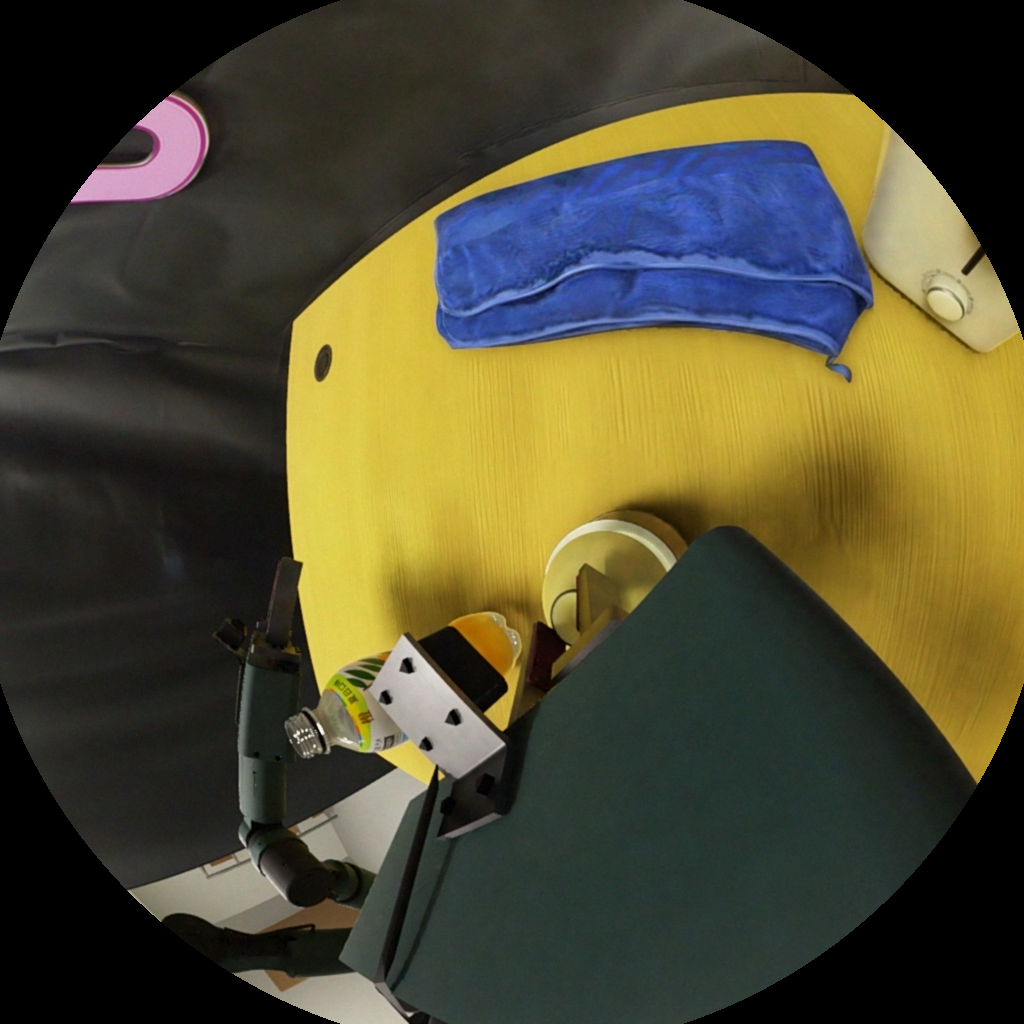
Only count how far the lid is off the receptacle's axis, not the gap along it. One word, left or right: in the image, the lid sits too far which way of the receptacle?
right

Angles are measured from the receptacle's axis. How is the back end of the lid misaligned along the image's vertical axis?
Tilted up

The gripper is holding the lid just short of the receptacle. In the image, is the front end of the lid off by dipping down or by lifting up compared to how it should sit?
down

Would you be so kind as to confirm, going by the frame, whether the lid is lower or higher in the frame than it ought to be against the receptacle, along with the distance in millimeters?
Higher, 4.8 mm

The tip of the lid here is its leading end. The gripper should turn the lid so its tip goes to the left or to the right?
So the tip goes to the left.

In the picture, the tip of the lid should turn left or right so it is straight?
left
